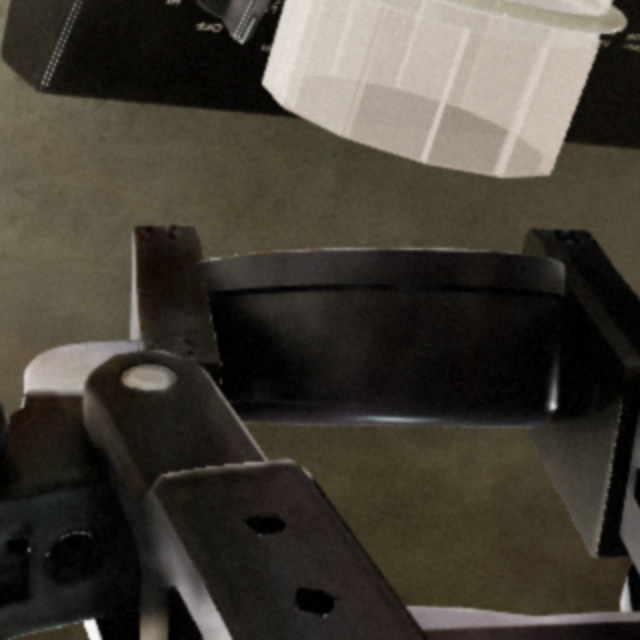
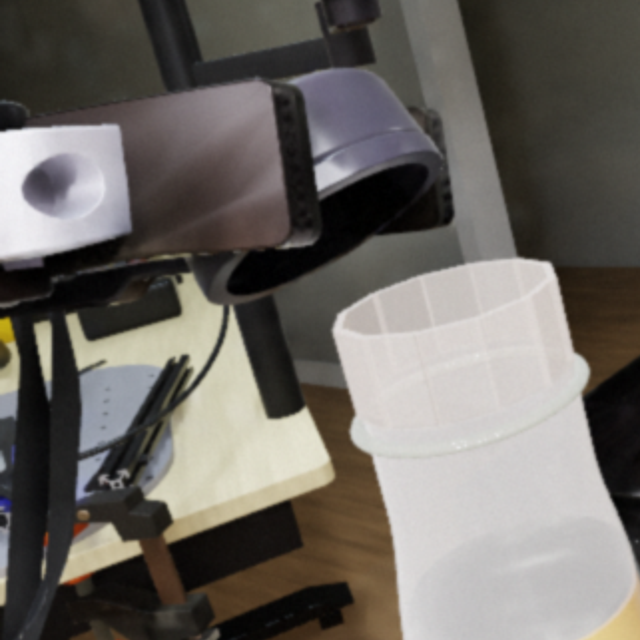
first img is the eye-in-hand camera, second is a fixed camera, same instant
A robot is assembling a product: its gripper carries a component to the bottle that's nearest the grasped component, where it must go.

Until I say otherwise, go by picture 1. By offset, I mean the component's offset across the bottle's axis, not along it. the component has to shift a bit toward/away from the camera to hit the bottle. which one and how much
away, 14.6 mm
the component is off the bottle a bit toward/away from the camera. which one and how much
toward, 14.6 mm
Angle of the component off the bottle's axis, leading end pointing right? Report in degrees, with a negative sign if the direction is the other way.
-18.2
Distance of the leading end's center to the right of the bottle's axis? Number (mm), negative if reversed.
1.3
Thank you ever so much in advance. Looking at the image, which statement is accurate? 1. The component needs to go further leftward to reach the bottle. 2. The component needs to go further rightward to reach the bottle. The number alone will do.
1
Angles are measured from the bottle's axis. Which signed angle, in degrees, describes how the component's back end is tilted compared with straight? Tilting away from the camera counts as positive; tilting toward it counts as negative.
-23.8°
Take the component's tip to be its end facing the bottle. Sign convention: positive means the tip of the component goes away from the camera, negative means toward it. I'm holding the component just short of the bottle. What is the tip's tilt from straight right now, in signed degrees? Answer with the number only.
23.8
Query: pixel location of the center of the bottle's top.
(408, 120)
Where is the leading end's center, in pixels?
(372, 265)
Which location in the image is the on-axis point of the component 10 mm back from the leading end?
(372, 354)
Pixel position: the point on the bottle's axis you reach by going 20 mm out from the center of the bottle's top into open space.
(358, 273)
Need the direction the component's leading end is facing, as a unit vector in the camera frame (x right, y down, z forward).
[0.01, -1.00, 0.04]
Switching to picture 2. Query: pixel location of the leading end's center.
(332, 230)
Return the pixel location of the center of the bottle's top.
(446, 295)
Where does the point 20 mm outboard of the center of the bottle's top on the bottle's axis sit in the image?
(415, 172)
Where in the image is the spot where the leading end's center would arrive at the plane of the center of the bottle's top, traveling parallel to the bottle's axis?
(355, 312)
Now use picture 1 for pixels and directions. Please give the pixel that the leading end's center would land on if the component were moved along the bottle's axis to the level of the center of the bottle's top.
(410, 152)
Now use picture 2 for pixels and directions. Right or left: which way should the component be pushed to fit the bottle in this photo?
It should be pushed to the right.
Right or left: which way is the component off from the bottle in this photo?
It's off to the left.
